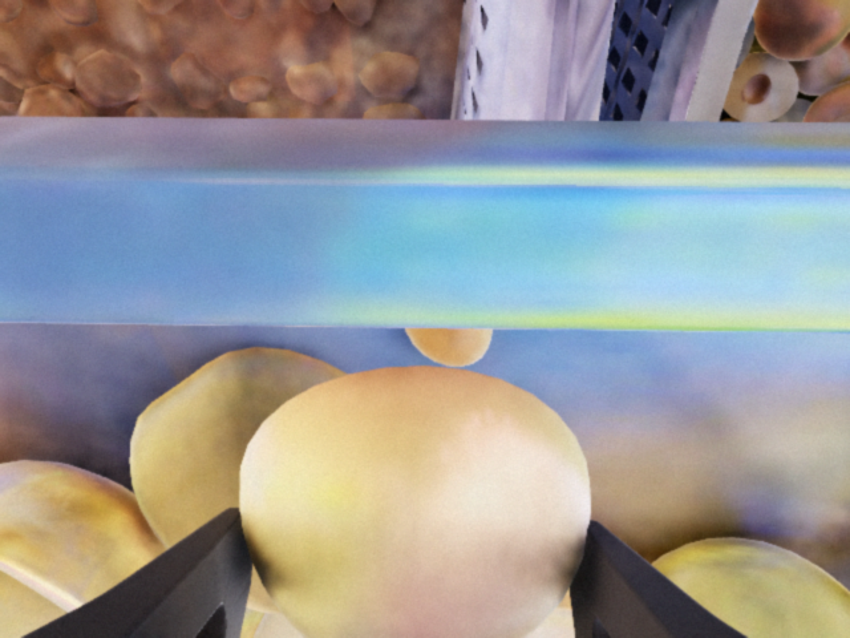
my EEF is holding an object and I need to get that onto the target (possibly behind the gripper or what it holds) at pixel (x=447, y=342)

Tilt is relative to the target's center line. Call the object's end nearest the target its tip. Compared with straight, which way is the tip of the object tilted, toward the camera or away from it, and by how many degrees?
Toward the camera, 2°
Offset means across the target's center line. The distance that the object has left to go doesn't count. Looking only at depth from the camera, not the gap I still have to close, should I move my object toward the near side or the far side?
Toward the near side.
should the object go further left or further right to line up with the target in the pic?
further right
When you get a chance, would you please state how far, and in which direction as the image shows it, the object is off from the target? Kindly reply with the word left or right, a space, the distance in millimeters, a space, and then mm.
left 5.3 mm
